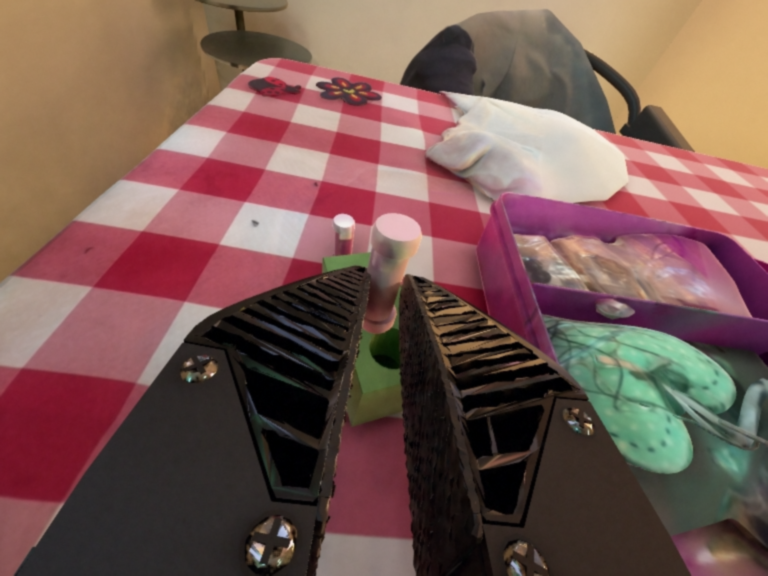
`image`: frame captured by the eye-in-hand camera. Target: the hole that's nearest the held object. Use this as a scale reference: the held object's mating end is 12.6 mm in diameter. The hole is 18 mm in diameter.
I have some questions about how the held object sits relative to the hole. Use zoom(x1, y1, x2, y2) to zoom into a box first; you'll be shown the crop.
zoom(280, 190, 490, 400)
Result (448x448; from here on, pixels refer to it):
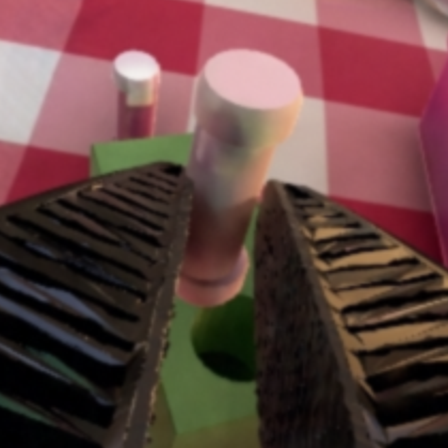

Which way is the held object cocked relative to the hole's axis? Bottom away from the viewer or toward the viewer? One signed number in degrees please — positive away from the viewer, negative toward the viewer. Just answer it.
-3.2

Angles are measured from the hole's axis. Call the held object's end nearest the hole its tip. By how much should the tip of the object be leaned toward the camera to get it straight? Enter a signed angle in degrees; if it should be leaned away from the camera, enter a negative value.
-3.2°

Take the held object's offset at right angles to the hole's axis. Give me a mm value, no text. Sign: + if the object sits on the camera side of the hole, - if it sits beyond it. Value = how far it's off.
3.3

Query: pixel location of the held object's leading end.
(203,277)

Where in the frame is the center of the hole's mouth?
(239,336)

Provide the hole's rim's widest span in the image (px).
98

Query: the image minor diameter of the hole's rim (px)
85

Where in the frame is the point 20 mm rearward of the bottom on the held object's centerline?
(225,191)

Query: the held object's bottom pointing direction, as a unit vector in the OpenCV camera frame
[-0.17, 0.67, 0.73]

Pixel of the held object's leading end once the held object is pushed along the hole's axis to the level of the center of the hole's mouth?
(187,334)

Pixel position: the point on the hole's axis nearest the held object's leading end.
(262,280)
